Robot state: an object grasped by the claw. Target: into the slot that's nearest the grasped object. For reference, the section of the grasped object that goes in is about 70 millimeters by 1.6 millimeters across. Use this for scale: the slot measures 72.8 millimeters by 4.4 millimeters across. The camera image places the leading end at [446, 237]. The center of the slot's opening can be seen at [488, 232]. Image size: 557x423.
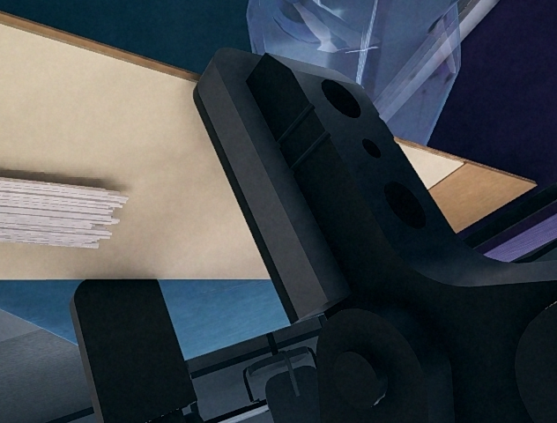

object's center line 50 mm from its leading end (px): [353, 226]
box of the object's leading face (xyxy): [377, 181, 538, 279]
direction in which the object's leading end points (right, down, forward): [0.79, 0.10, 0.61]
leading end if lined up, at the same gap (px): [470, 234]
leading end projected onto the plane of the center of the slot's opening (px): [463, 235]

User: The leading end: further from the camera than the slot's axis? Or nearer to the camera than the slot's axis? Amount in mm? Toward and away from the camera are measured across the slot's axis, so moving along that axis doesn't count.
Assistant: further, 10.0 mm

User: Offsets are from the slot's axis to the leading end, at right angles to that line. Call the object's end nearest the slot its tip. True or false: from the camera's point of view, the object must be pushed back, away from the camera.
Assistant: False

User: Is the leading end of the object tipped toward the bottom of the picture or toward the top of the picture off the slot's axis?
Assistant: down

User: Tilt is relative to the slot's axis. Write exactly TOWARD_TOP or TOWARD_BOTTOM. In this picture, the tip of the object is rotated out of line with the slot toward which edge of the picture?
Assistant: TOWARD_BOTTOM

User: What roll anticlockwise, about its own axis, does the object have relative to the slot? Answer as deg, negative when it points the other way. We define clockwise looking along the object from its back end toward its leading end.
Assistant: 1

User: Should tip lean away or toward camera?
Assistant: toward

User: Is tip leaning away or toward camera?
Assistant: away
